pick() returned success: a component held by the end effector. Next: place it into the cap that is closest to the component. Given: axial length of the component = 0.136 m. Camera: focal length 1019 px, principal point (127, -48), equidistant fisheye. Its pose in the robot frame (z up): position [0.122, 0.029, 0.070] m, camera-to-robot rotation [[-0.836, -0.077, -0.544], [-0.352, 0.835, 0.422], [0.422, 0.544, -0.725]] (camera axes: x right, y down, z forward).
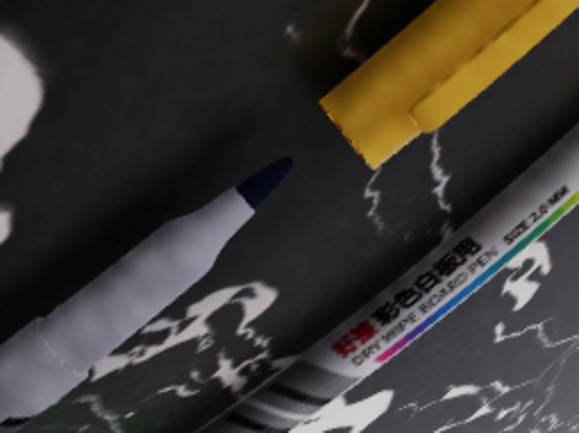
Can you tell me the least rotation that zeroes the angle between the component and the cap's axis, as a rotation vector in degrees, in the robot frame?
[-2, 2, 0]

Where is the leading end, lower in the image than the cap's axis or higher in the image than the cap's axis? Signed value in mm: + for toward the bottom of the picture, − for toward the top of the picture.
-2.0

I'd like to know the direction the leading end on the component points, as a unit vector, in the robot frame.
[-0.58, -0.81, -0.04]

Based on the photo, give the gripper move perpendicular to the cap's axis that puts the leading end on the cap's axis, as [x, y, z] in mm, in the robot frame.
[-1.5, 1.1, 1.2]

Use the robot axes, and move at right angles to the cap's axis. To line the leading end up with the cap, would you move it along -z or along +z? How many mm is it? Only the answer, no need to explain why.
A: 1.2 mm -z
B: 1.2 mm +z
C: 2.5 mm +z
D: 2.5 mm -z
B

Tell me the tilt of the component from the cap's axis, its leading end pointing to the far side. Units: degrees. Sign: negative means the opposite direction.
1

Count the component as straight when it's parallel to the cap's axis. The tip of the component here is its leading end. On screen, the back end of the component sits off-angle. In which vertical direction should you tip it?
Up

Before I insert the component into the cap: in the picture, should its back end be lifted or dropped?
Lifted

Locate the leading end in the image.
(292, 158)

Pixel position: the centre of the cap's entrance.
(345, 136)

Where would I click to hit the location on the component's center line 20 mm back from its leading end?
(166, 264)

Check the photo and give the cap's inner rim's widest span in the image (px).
76 px

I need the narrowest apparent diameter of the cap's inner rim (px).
2 px

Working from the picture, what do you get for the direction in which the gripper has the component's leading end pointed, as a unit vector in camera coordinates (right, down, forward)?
[0.76, -0.65, 0.01]

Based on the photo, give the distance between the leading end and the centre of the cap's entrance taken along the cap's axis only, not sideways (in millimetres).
6.8 mm

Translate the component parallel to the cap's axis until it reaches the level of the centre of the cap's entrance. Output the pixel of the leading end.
(335, 123)

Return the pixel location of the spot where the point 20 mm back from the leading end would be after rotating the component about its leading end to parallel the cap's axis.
(162, 258)
